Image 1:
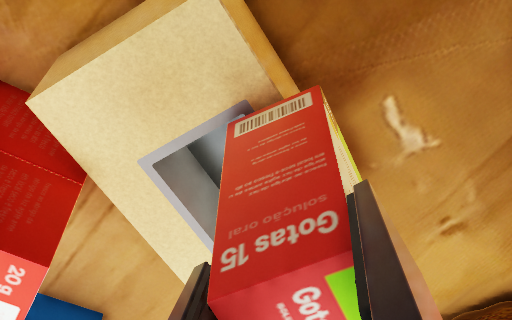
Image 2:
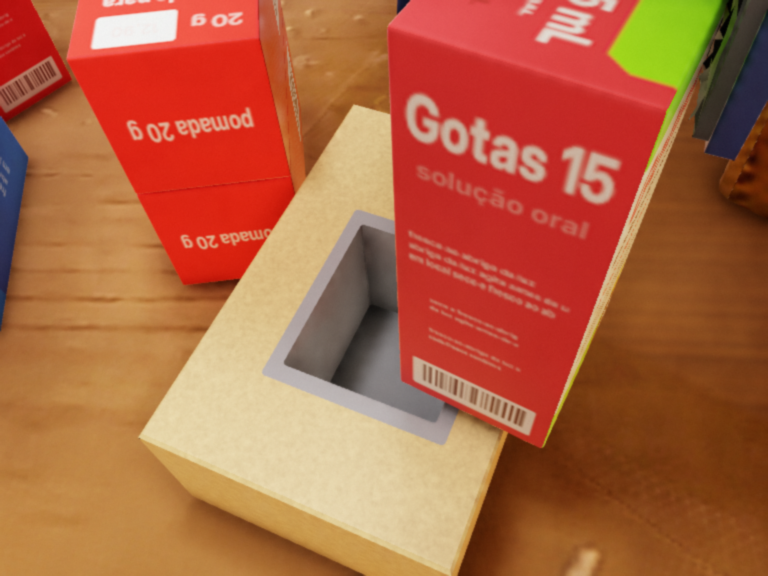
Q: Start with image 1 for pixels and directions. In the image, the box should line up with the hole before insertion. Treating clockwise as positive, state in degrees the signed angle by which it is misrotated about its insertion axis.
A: +5.9°
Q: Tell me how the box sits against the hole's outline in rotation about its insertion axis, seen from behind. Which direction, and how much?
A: Clockwise, 5.9 degrees
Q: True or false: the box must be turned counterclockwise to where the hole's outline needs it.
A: True
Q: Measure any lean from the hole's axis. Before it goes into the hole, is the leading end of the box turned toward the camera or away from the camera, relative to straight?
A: away
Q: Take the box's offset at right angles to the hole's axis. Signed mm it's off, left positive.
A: -23.4 mm
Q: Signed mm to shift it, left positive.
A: 23.4 mm
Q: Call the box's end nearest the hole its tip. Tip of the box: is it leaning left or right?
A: Right.
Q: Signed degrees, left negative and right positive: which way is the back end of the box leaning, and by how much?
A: -1.9°
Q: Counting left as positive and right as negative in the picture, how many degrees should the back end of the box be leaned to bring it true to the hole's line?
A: -1.9°
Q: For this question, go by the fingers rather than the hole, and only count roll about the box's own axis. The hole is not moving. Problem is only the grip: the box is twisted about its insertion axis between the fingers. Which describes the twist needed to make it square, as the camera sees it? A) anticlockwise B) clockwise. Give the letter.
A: A
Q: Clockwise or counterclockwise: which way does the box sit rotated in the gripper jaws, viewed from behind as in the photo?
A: Clockwise
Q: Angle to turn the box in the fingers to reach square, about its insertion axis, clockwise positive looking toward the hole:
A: -6.3°
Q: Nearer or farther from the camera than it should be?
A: nearer
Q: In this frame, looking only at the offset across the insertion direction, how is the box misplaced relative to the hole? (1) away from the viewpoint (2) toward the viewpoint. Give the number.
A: 2
